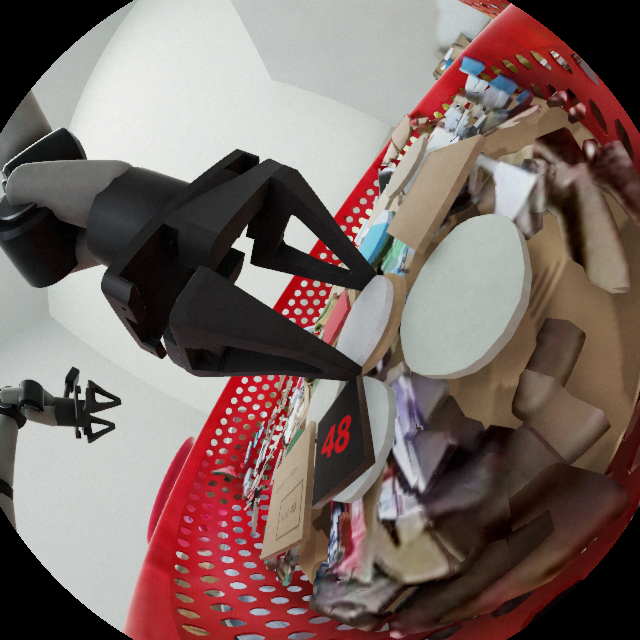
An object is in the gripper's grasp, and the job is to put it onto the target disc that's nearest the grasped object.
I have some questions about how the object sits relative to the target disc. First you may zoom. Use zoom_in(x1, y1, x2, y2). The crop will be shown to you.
zoom_in(270, 240, 490, 460)
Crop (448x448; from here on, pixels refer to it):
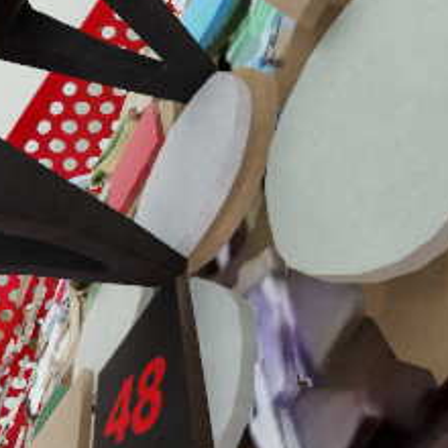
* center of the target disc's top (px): (201, 166)
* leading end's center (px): (193, 172)
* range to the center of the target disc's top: 13.5 cm
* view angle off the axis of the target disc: 71 deg
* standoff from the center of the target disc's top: 2.2 mm
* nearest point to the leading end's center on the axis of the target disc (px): (194, 162)
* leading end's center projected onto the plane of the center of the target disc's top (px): (200, 175)

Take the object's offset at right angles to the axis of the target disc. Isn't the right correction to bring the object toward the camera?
No

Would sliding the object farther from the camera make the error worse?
No

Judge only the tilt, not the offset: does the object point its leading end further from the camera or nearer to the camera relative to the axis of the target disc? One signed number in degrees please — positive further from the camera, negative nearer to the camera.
0

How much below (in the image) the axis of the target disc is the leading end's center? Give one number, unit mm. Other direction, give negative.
2.3

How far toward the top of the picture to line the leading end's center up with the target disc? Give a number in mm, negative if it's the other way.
2.3
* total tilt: 0 deg
